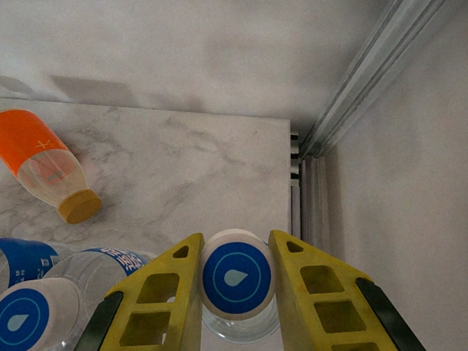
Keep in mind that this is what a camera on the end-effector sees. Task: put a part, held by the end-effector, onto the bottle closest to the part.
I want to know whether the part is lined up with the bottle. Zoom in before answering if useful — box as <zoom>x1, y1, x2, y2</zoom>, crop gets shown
<zoom>150, 141, 360, 351</zoom>
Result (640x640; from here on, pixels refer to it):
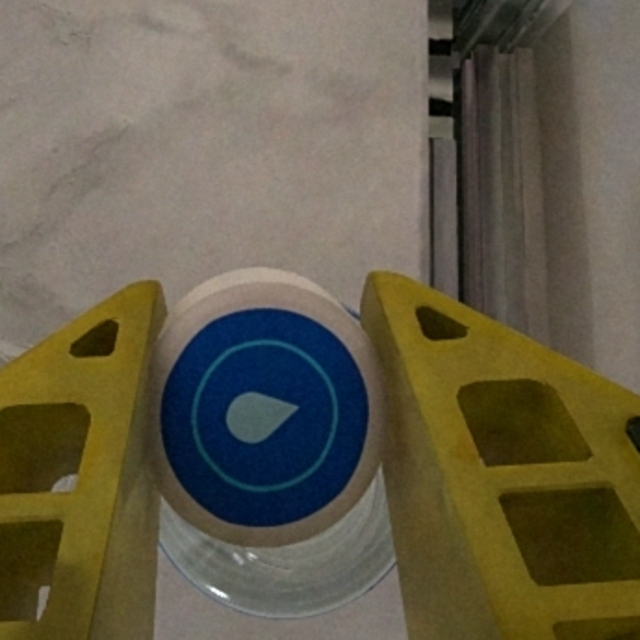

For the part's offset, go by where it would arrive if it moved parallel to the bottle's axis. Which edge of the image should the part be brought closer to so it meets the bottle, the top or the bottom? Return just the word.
bottom

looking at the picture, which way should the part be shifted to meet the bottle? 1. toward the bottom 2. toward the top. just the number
1

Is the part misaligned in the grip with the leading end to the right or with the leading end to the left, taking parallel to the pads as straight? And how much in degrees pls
Left, 1°

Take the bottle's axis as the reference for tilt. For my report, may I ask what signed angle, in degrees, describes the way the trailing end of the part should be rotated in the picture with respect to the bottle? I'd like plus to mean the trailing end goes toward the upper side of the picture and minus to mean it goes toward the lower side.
+12°

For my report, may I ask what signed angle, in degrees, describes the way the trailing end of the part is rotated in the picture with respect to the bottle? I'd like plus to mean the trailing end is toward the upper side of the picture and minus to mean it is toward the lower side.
-12°

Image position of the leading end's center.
(258, 382)

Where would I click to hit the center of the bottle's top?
(296, 477)

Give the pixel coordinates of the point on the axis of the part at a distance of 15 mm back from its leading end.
(264, 414)

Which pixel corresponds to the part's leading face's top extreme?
(259, 267)

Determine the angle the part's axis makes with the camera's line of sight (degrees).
14°

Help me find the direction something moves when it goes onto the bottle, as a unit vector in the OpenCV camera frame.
[-0.01, 0.34, 0.94]

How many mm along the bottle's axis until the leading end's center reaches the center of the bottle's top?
Hard to tell when looking along the axis: about 0 to 11 mm. A look from the side would settle it.

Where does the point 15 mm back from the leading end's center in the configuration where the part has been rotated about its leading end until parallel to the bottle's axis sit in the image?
(260, 385)

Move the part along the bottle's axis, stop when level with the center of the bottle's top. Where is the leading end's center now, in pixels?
(257, 380)
